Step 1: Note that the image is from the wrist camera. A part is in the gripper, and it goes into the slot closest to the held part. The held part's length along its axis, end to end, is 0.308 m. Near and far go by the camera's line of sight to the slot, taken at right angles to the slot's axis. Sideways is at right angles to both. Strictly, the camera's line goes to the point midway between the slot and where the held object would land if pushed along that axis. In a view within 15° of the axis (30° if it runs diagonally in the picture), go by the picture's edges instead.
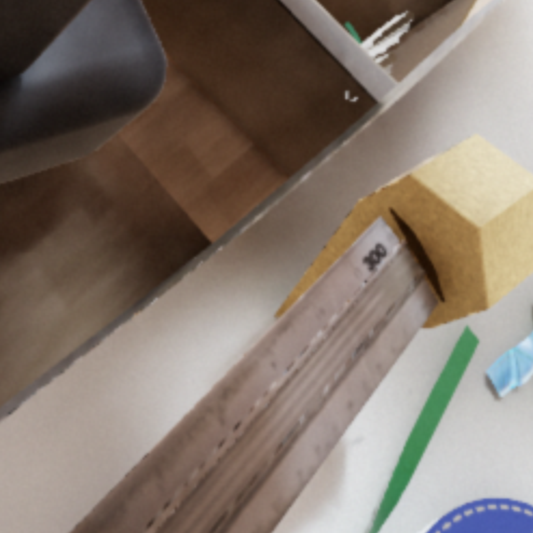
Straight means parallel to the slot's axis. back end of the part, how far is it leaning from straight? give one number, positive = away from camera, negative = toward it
-15°

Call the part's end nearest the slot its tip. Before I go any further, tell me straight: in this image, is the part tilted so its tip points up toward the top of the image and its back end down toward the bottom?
Yes
